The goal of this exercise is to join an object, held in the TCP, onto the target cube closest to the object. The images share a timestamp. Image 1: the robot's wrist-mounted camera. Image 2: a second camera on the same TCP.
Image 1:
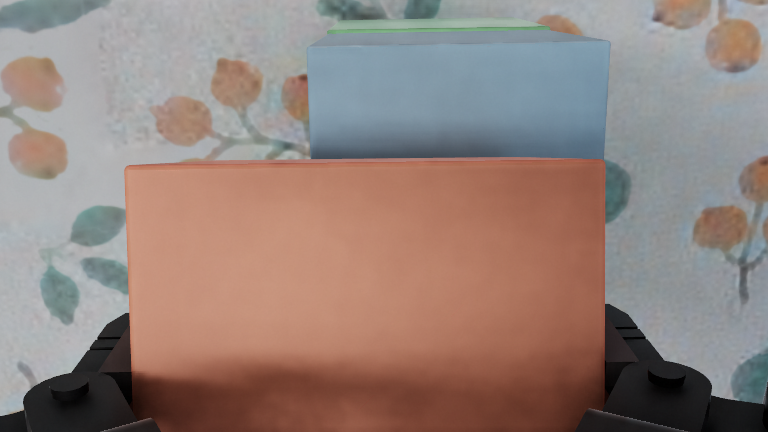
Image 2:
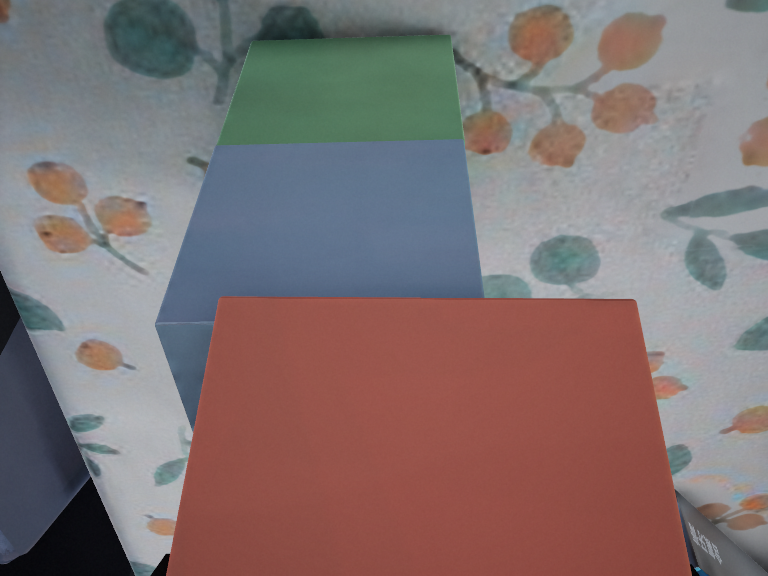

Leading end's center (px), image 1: (369, 308)
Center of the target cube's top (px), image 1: (456, 193)
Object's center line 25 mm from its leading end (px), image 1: (370, 331)
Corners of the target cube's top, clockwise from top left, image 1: (303, 43), (613, 38), (596, 329), (315, 333)
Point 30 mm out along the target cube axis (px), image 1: (469, 229)
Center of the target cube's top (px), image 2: (333, 424)
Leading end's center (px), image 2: (423, 393)
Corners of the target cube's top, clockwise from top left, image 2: (151, 323), (489, 317), (474, 502), (216, 505)
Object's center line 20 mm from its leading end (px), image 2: (423, 487)
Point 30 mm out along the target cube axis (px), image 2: (324, 541)
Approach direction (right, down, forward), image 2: [0.01, -0.68, 0.73]
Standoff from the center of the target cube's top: 11 mm
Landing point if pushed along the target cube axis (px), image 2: (422, 354)
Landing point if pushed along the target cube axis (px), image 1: (369, 291)
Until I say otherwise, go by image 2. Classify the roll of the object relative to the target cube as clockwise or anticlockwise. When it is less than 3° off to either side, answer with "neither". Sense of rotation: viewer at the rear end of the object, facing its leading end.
neither
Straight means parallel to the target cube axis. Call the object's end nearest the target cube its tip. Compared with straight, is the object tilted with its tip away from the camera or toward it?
It's tilted with its tip toward the camera.
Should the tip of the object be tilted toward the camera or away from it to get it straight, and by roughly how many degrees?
Away from the camera, 12°
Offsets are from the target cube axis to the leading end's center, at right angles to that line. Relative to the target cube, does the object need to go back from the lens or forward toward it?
Back from the lens, 26 mm.
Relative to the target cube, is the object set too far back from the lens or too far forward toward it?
Too far forward toward the lens, 26 mm.
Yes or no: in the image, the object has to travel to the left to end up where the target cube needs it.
Yes
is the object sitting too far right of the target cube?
yes
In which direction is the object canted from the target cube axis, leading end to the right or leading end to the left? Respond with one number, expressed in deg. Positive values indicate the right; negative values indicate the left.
1
